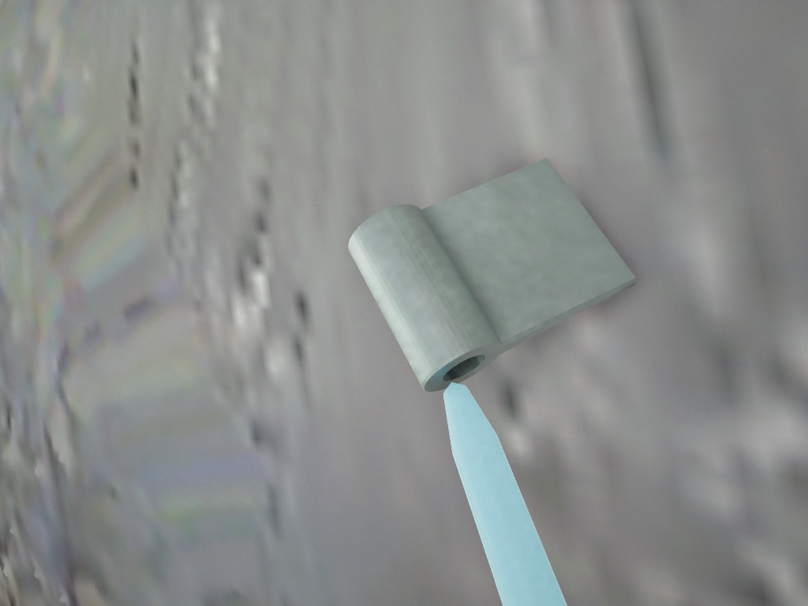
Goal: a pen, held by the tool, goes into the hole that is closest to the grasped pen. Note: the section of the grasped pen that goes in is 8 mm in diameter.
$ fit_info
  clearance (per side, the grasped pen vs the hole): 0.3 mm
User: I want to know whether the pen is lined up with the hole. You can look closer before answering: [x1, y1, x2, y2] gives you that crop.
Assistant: [370, 280, 600, 510]
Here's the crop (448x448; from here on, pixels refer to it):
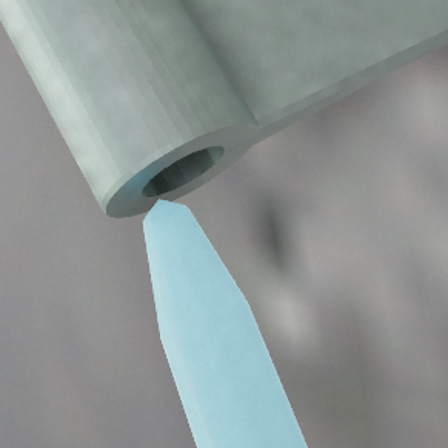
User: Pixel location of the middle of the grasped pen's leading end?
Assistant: (159, 199)
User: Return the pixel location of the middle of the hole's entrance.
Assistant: (183, 171)
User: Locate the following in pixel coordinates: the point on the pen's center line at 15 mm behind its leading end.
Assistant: (212, 342)
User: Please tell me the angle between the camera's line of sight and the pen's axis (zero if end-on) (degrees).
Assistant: 59
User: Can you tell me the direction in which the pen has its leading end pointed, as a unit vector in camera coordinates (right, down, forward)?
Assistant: [-0.25, -0.73, 0.63]
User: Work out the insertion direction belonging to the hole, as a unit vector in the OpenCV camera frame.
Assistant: [-0.45, -0.81, 0.38]
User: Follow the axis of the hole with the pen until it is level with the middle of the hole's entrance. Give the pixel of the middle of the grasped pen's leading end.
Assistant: (153, 188)
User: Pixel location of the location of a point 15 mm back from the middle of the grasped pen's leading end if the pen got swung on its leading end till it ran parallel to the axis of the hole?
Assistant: (240, 345)
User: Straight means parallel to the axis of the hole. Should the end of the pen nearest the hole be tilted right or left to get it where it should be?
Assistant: left
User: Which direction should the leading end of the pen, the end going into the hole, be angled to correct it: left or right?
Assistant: left
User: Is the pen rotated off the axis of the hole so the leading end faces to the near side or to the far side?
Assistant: far side
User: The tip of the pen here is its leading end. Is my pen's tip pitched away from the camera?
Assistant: Yes.
